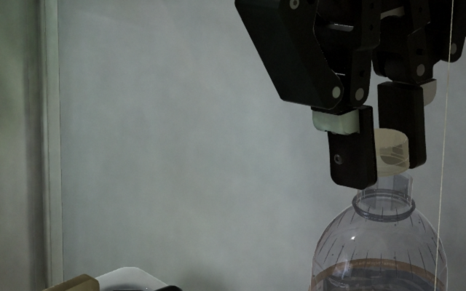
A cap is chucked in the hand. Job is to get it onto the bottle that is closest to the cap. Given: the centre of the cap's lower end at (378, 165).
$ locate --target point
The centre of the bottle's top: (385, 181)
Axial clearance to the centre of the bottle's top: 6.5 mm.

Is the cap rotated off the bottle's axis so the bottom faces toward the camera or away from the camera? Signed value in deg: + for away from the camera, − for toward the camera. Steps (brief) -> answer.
If it were straight, the cap would be seen about 65° from end-on
It's seen about 69° from end-on
Its tail end leans 69 - 65 = 4° away from the camera, so its bottom points toward the camera
Answer: -4
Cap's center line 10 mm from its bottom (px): (378, 144)
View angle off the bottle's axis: 64°
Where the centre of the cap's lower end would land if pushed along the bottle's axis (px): (377, 178)
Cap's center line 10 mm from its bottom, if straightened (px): (379, 145)
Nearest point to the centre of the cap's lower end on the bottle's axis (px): (386, 168)
